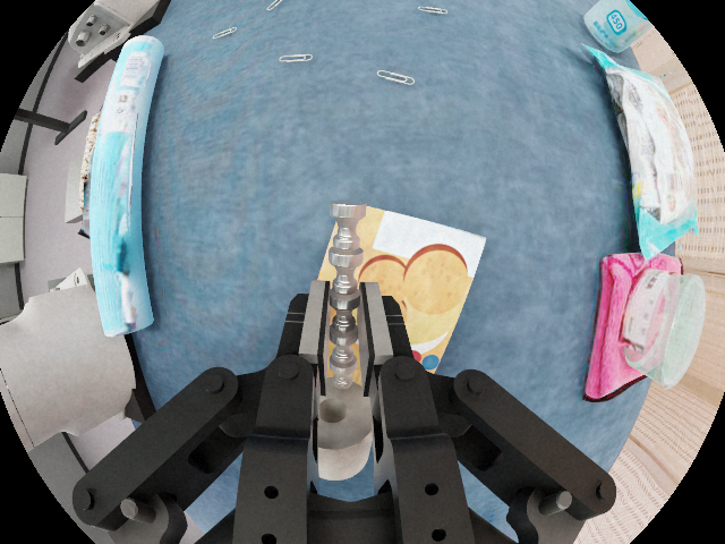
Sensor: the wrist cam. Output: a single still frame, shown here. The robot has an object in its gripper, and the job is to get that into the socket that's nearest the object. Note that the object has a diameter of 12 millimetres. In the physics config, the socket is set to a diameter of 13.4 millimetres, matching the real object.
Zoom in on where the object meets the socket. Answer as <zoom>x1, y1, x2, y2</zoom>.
<zoom>260, 290, 420, 450</zoom>
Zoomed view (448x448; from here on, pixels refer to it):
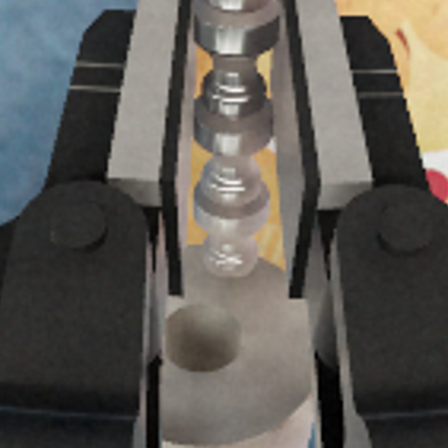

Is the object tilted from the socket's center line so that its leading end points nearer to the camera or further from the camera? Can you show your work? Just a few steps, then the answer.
Leading end at [230, 262]
30 mm back along its center line: [232, 121]
If it were straight, that would be at [232, 133]
The difference has a component of 12.6 px further from the camera
At about 4.73 px/mm, that's 12.6 / 4.73 = 2.7 mm
Its rear end leans asin(2.7 / 30) = 5° that way, so its leading end points nearer to the camera
Answer: Nearer

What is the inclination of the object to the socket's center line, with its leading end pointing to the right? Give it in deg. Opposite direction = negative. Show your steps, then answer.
Leading end at [230, 262]
30 mm back along its center line: [232, 121]
If it were straight, that would be at [232, 133]
The difference has a component of 1.0 px to the right
At about 7.07 px/mm, that's 1.0 / 7.07 = 0.1 mm
Its rear end leans asin(0.1 / 30) = 0° that way
Answer: 0

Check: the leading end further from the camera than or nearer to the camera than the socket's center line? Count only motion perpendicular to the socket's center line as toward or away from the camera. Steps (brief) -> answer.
Leading end at [230, 262], socket at [201, 337]
Gap along the axis ≈ 4.2 mm
Pushed straight in, it lands at [229, 276]
Its miss has a component of 60.5 px further from the camera
Scale that way ≈ 4.86 px/mm
Offset = 60.5 / 4.86 = 12.4 mm
Answer: Further

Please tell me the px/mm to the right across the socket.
6.3
